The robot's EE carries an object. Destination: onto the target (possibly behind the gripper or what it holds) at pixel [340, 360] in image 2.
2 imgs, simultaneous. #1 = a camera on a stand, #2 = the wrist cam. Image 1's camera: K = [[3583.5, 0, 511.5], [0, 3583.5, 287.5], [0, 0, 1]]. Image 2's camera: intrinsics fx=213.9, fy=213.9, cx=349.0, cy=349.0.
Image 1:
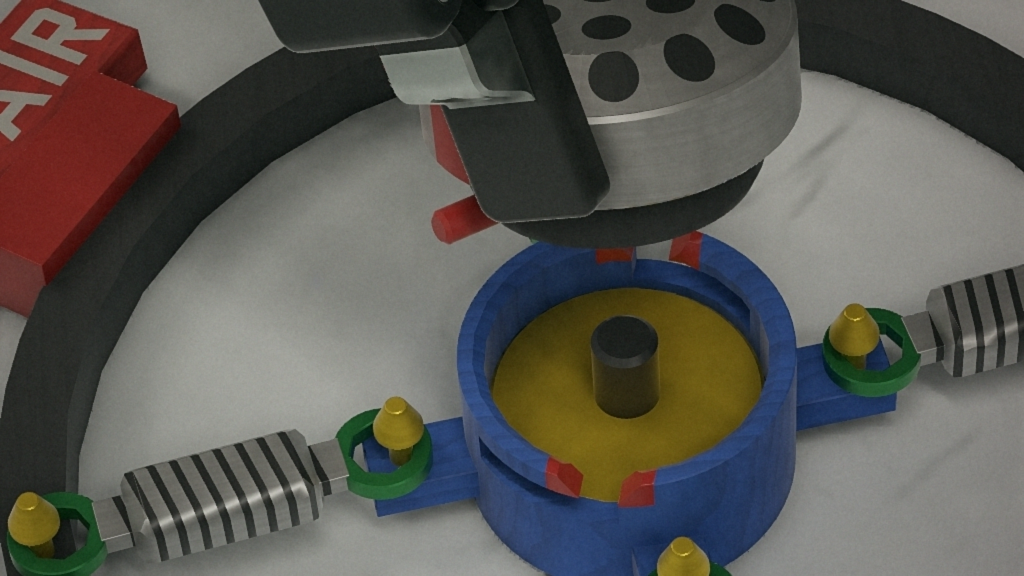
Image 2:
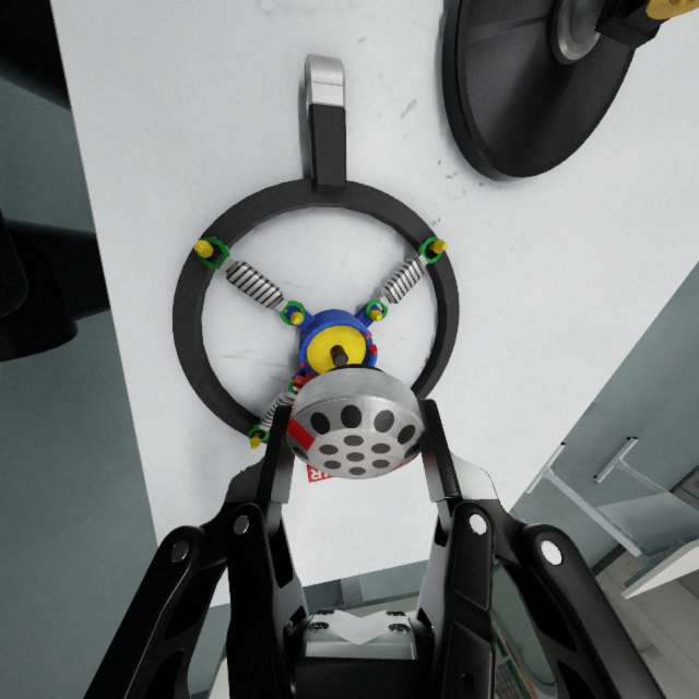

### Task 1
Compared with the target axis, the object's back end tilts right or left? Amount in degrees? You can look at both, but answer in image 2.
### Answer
Left, 17 degrees

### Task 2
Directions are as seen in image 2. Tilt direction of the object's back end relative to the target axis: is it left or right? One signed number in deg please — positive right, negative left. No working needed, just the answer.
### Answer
-17

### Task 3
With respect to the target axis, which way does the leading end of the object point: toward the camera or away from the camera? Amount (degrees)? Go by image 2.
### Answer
Toward, 6 degrees

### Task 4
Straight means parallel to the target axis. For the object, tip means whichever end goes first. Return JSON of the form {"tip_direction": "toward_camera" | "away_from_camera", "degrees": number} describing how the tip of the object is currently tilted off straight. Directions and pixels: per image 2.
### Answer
{"tip_direction": "toward_camera", "degrees": 6}
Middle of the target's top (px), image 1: (624, 337)
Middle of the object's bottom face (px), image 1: (617, 175)
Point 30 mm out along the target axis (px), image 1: (618, 228)
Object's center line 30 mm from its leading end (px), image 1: (602, 18)
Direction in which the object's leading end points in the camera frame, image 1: [0.09, 0.84, 0.54]
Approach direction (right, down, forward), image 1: [0.06, 0.63, 0.77]
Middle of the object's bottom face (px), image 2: (355, 395)
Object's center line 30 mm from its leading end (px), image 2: (355, 445)
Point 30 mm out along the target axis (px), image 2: (350, 382)
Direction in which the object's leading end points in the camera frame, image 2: [0.02, -0.58, 0.81]
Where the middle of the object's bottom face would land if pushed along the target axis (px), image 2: (340, 360)
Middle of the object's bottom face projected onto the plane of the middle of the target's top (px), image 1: (625, 337)
